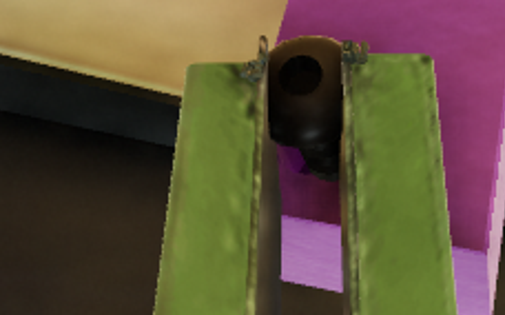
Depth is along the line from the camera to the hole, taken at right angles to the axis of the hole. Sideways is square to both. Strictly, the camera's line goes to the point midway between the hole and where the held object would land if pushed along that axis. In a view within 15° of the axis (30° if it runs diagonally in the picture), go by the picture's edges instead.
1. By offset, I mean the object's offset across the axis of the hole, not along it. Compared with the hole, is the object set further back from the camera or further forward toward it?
Further forward
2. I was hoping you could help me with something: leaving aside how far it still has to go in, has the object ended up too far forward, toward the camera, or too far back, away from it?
forward
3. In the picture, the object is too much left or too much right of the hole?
Too much right
